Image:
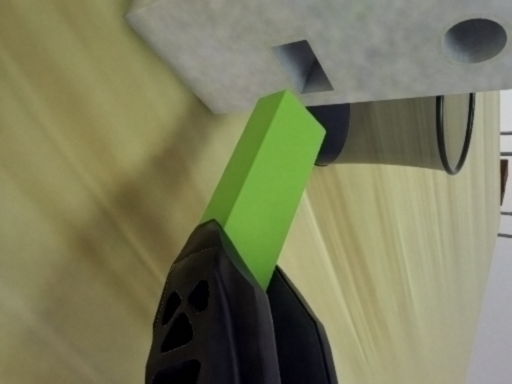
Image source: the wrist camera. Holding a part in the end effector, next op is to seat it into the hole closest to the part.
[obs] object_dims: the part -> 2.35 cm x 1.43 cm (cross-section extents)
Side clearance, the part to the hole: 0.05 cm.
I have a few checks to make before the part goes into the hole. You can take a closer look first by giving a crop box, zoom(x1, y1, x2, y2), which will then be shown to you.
zoom(130, 0, 430, 300)
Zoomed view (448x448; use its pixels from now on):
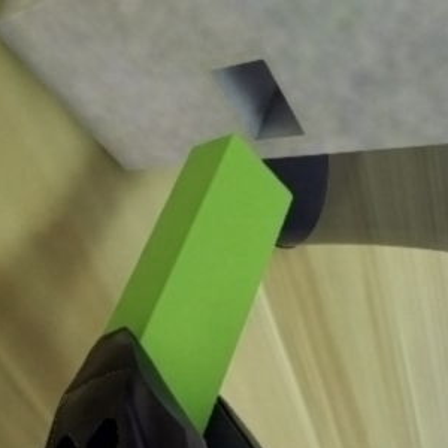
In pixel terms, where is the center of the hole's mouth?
[258, 103]
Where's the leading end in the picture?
[243, 170]
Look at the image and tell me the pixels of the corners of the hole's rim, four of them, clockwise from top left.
[208, 70], [263, 58], [305, 134], [254, 140]
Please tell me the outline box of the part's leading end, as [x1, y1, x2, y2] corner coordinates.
[192, 130, 294, 203]
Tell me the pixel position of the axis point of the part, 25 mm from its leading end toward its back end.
[206, 258]
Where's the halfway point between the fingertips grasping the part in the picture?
[159, 357]
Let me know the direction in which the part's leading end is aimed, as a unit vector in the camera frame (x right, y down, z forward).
[0.37, -0.86, 0.35]
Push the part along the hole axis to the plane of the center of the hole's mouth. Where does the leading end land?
[266, 117]
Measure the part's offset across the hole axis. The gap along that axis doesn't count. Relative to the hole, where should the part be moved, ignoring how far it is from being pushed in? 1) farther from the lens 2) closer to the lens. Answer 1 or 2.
2
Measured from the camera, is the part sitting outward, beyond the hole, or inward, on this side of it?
Outward
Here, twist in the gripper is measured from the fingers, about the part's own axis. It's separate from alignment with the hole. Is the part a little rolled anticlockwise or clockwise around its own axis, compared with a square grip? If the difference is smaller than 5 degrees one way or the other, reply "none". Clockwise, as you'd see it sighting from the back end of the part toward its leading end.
Anticlockwise
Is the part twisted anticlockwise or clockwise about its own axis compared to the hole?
Anticlockwise
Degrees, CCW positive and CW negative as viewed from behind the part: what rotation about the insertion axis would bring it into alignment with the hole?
-11°
